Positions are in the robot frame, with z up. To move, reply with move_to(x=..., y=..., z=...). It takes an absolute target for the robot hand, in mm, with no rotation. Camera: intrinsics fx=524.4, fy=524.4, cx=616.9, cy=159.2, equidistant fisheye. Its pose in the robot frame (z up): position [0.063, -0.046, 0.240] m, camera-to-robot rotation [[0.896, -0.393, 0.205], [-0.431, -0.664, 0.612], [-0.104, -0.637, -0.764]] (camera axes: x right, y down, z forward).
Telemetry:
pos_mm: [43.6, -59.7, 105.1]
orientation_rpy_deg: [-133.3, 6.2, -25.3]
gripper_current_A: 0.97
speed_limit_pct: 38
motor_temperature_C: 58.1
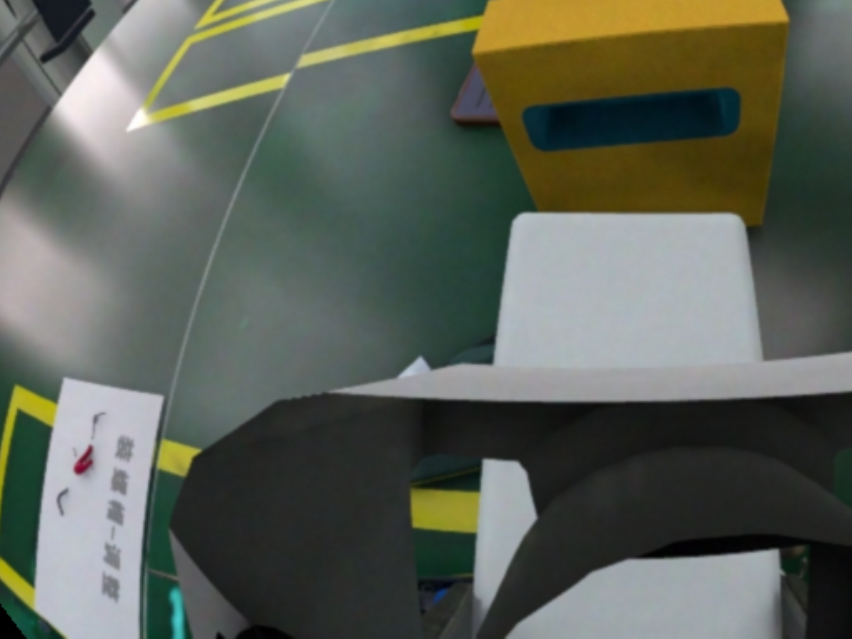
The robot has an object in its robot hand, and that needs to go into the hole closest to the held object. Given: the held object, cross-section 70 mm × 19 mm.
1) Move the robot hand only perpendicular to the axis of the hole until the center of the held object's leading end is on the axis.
move_to(x=44.4, y=-60.1, z=89.8)

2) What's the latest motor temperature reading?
58.1 C
